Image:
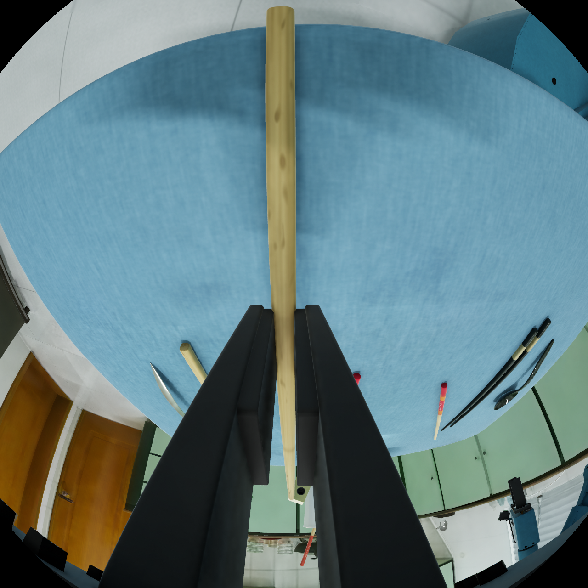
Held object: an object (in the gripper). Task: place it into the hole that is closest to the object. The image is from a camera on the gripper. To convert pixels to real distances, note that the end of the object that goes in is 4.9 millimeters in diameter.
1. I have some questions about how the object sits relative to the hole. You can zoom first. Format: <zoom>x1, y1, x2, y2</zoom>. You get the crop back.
<zoom>250, 460, 350, 560</zoom>
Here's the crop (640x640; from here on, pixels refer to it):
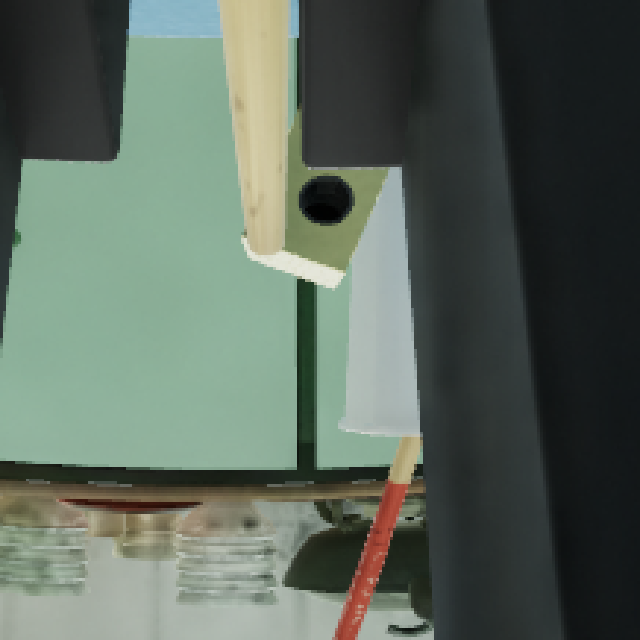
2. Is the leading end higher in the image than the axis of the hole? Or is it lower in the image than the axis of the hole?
Lower
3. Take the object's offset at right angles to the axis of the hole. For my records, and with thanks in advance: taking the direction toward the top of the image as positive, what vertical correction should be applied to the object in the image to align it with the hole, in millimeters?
+8 mm
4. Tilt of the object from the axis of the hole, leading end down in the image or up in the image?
Down
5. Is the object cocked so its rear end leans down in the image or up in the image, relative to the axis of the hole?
Up
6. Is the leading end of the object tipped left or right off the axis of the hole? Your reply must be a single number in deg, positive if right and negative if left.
0
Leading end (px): (265, 242)
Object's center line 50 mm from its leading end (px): (256, 56)
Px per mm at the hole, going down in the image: 7.2
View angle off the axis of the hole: 5 degrees
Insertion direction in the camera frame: [0.00, 0.76, 0.65]
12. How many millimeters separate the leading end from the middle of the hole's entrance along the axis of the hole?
Can't tell exactly from nearly end-on: probably 23 to 46 mm. A look from the side would settle it.
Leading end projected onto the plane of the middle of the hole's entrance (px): (268, 257)
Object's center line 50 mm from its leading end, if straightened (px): (259, 205)
